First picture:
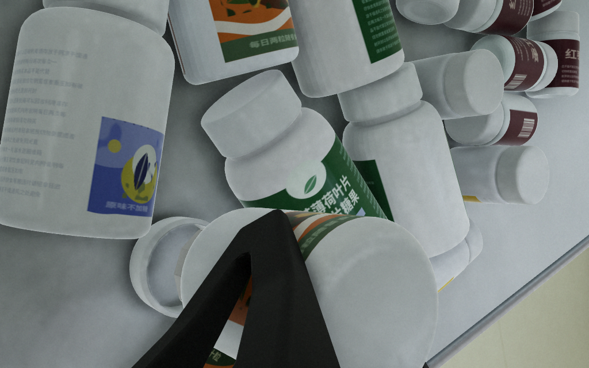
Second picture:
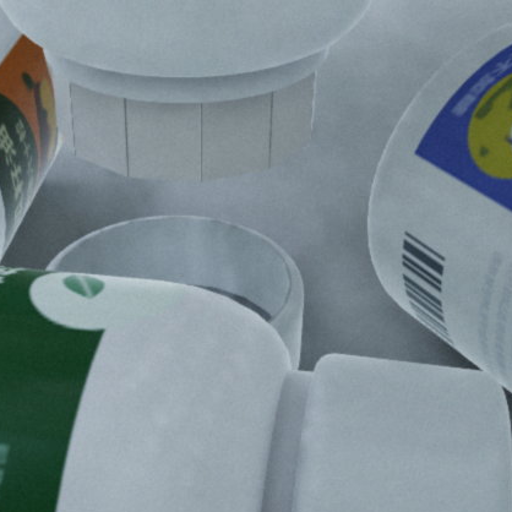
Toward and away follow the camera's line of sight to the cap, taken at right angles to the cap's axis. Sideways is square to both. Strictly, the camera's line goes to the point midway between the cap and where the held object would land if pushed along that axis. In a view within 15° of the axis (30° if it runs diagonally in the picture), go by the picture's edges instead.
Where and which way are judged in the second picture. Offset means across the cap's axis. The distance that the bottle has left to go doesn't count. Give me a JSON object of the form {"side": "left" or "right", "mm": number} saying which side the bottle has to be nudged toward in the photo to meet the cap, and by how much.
{"side": "left", "mm": 3.4}

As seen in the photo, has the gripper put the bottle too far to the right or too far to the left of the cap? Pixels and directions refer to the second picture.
It has put it too far to the right.

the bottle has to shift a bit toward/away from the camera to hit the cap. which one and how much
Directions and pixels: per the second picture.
away, 1.7 mm

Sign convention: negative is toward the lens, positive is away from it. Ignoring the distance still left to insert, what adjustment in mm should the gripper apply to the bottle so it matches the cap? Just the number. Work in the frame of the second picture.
1.7

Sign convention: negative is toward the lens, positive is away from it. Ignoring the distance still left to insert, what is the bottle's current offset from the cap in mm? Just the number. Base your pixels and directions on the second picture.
-1.7
